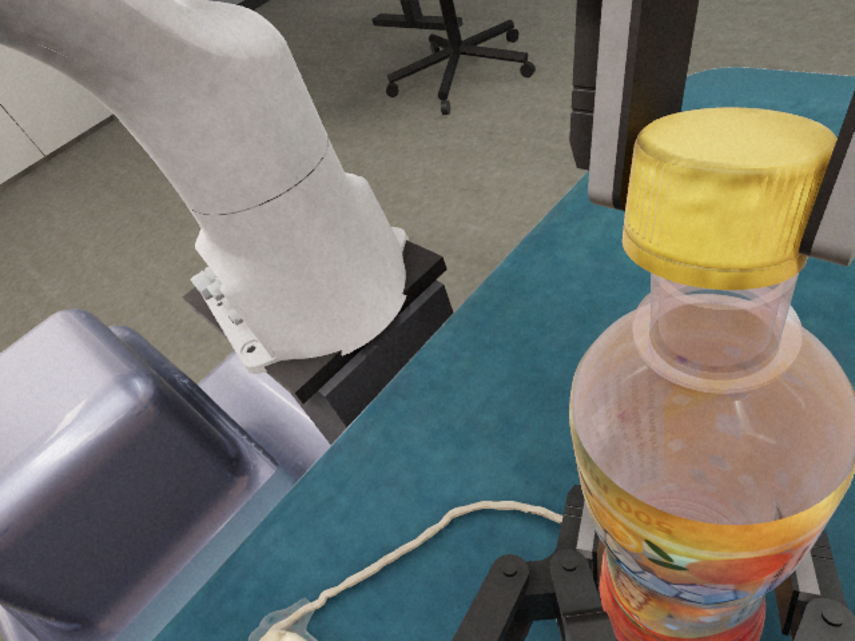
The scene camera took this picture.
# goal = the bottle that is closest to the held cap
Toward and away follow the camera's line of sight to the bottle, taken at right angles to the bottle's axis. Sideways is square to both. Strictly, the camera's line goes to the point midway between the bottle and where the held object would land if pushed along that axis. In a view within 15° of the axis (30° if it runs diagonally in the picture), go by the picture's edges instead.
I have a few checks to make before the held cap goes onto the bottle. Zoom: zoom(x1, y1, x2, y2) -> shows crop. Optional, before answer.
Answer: zoom(525, 40, 855, 370)
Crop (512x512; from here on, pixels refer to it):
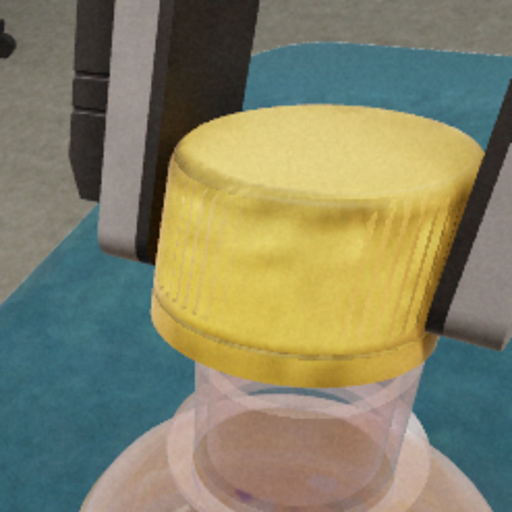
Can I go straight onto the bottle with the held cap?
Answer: Not yet. Tilt the held cap's upper end 4° left and 13° towards the camera, pivoting on its lower end. Shift the held cap 0.24 cm right and 0.19 cm away from the camera. Then push it straight on.
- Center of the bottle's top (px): (305,342)
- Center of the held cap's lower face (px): (287,315)
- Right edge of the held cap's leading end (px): (438,332)
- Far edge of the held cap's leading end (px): (293,259)
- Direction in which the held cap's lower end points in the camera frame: [0.11, 0.80, 0.59]
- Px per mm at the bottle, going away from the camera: 5.7
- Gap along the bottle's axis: 0.60 cm
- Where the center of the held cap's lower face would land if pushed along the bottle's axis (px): (282,352)
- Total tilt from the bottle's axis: 14°
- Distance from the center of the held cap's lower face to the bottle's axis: 0.31 cm
